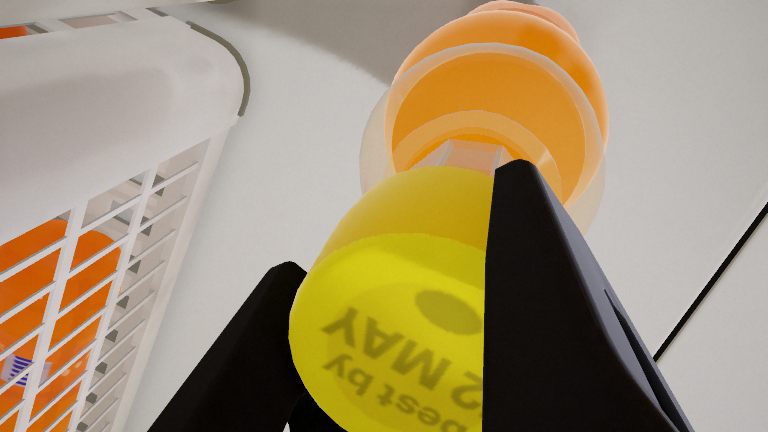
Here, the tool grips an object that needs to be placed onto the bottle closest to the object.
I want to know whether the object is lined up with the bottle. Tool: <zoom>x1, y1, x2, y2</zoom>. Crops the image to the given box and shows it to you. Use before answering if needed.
<zoom>270, 50, 650, 430</zoom>
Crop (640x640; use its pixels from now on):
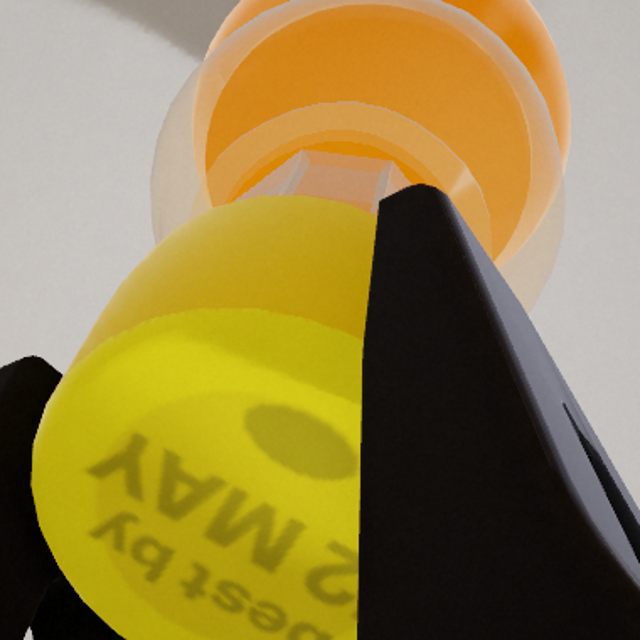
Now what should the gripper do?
Swing the object's rear end 5° to the near side, pivoting on its leading end. Shift the object 3 mm to the far side. Then slide it straight on.
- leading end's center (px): (294, 372)
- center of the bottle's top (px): (316, 313)
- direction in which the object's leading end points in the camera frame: [0.23, -0.41, 0.88]
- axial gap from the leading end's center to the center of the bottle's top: 19 mm
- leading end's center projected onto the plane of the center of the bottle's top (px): (324, 283)
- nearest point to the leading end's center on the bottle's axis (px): (285, 406)
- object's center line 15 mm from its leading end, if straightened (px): (261, 474)
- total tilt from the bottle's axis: 5°
